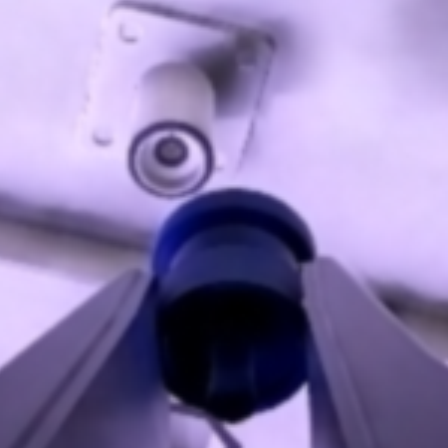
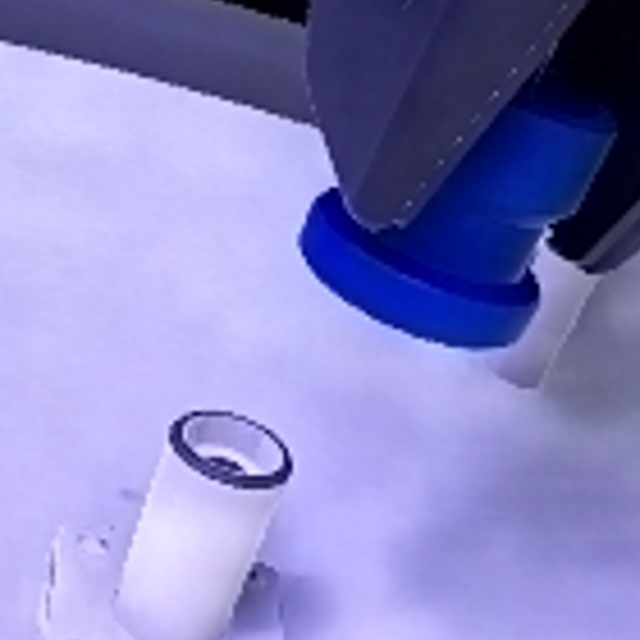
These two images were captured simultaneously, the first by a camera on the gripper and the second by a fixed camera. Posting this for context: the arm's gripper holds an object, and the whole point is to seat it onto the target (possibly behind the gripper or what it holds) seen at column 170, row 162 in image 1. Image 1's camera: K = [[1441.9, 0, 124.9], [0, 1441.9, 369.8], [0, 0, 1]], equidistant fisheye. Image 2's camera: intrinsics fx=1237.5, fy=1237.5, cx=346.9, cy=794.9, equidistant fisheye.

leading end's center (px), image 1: (234, 257)
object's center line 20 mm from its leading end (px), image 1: (236, 394)
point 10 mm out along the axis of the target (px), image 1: (167, 212)
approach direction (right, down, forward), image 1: [0.05, -0.58, 0.81]
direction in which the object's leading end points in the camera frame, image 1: [0.06, -0.59, 0.80]
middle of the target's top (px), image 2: (233, 443)
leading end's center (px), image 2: (410, 287)
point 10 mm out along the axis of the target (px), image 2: (285, 312)
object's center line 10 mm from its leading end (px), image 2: (479, 144)
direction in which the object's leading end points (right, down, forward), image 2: [-0.36, 0.62, 0.69]
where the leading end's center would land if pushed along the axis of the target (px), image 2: (326, 472)
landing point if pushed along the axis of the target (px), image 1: (233, 181)

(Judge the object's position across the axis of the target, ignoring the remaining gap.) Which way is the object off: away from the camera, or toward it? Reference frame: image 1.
away

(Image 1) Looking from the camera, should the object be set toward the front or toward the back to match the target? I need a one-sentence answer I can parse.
It should be set toward the front.

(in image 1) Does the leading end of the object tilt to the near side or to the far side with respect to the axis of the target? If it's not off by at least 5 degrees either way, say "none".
none

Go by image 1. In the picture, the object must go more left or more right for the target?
More left

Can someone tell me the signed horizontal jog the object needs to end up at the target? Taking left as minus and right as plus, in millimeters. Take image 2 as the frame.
-6 mm

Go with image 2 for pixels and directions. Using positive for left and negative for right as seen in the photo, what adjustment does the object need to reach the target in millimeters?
+6 mm

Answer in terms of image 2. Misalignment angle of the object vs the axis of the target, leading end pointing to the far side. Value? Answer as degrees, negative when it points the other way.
1.1
